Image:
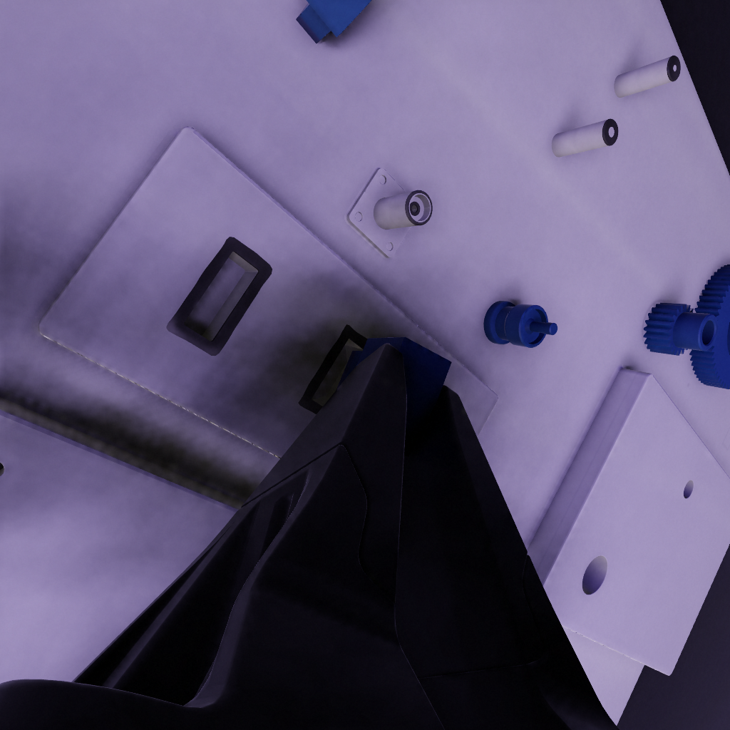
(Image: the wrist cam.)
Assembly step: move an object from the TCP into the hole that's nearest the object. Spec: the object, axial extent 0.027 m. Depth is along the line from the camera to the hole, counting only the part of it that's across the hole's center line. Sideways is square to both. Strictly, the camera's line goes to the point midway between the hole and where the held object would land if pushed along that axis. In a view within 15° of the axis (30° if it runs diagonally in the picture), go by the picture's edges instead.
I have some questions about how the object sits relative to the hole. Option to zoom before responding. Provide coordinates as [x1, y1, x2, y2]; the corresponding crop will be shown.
[260, 280, 480, 500]
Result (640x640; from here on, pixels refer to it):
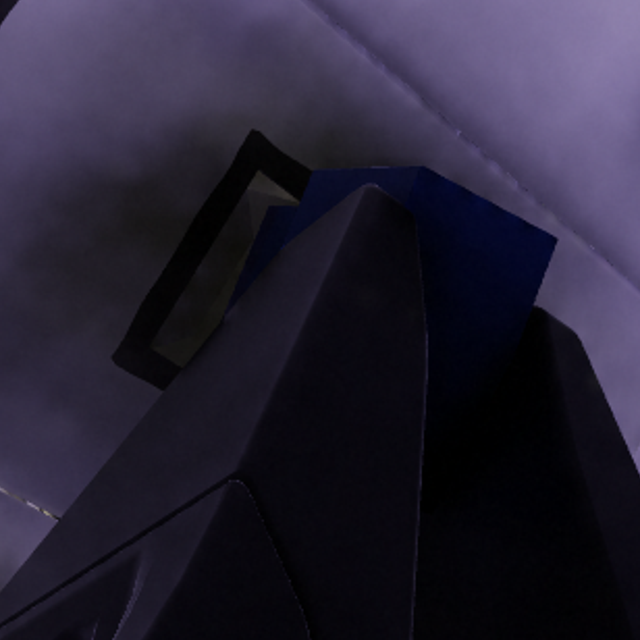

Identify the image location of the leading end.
[271, 314]

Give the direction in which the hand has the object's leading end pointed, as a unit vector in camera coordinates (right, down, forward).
[-0.43, -0.03, 0.90]

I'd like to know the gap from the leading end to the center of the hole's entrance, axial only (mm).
8.2

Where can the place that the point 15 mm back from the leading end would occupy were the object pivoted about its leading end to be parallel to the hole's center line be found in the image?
[371, 356]

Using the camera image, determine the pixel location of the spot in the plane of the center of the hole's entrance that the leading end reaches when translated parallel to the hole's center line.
[225, 294]

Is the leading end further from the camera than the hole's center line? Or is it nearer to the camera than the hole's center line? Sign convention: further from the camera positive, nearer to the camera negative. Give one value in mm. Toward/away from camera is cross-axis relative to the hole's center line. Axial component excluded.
-1.4

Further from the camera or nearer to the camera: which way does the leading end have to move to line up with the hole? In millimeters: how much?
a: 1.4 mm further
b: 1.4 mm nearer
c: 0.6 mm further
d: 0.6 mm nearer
a

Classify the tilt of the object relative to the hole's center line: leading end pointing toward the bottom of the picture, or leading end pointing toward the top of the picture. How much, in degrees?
5° down

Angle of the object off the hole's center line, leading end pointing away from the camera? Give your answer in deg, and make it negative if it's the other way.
+8

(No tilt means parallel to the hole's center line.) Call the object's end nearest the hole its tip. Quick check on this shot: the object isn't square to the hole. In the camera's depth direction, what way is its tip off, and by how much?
Away from the camera, 8°
